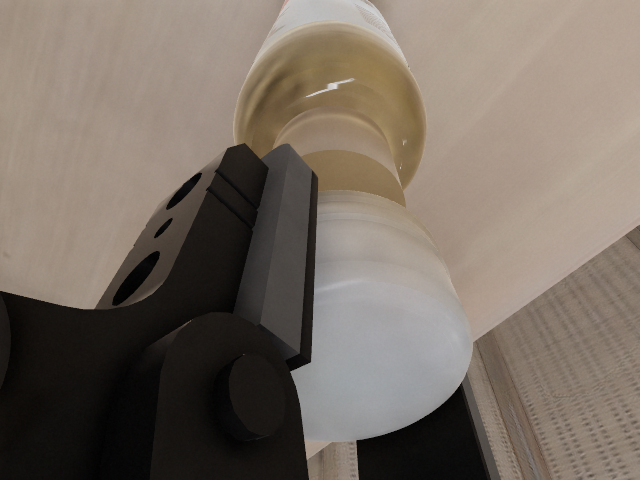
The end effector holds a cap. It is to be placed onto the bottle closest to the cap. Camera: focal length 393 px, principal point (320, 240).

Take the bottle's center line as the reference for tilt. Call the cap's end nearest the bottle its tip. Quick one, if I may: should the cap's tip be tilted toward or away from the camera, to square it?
Toward

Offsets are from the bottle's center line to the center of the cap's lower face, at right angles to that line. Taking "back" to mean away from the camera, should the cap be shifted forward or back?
back

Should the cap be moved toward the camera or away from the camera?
away from the camera

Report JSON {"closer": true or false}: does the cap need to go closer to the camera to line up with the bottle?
{"closer": false}

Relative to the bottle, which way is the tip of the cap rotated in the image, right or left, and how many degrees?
Left, 4 degrees

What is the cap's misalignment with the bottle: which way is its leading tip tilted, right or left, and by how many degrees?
Left, 4 degrees
